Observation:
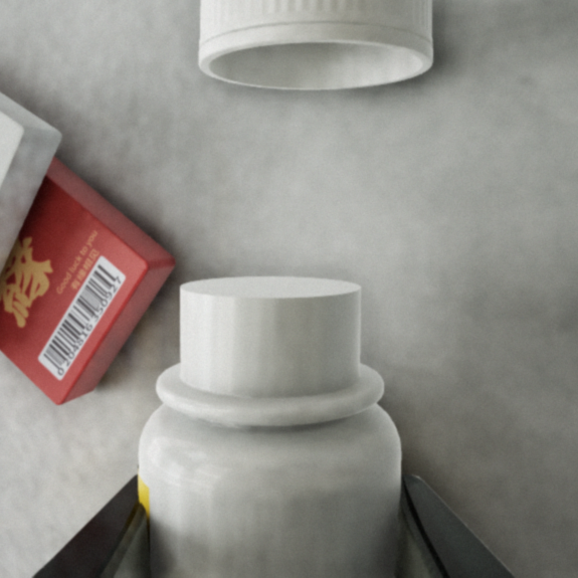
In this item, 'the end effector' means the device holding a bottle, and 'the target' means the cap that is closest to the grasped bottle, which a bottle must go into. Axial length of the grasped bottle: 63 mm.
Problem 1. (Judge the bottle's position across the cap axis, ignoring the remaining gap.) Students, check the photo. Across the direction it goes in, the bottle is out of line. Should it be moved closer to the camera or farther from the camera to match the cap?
Farther

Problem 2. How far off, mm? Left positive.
6 mm
